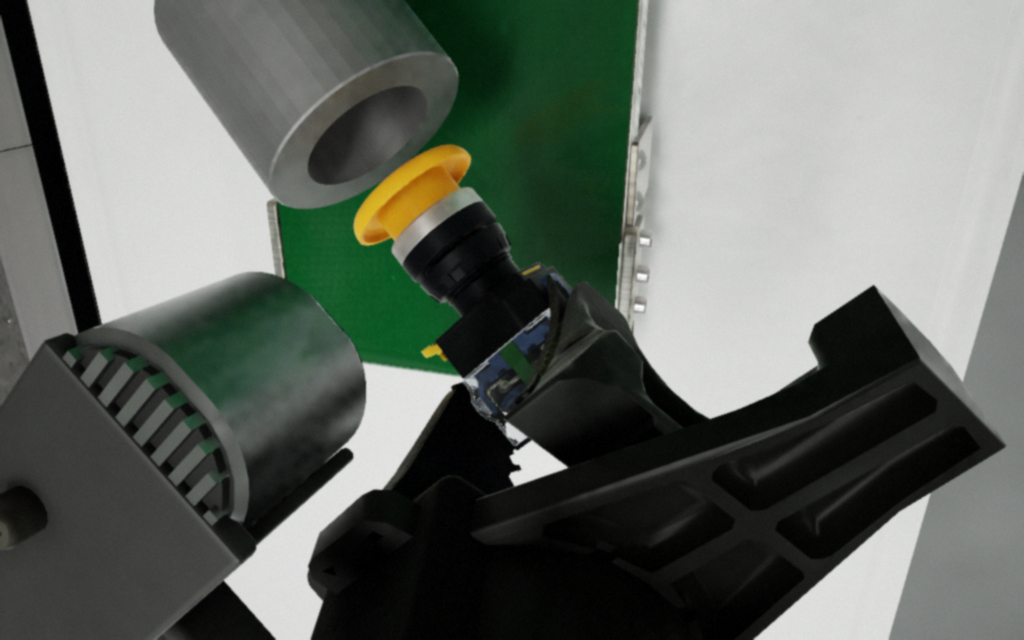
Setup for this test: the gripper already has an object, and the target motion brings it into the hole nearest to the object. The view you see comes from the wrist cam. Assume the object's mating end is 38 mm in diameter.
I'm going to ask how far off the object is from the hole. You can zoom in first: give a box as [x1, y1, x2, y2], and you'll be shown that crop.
[170, 10, 560, 400]
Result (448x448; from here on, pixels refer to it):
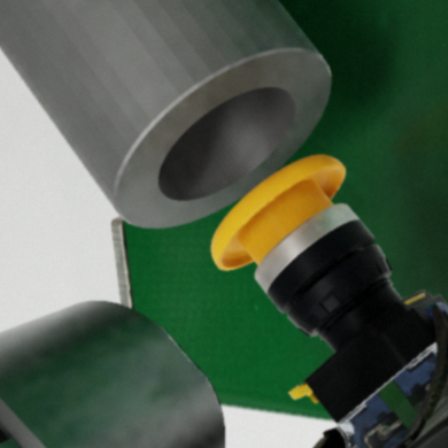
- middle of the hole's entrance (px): (229,146)
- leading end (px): (268,200)
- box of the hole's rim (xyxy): [158, 87, 295, 200]
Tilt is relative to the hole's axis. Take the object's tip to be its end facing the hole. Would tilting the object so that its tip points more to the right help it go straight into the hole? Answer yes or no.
yes
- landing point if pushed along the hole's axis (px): (228,147)
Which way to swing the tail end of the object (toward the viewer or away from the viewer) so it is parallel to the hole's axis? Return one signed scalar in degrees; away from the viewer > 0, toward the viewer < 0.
-4
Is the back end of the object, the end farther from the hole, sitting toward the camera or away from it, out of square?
Away from it
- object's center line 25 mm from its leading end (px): (333,282)
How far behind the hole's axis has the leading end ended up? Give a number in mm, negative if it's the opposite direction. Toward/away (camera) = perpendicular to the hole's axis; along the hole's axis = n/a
0
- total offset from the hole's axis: 0 mm
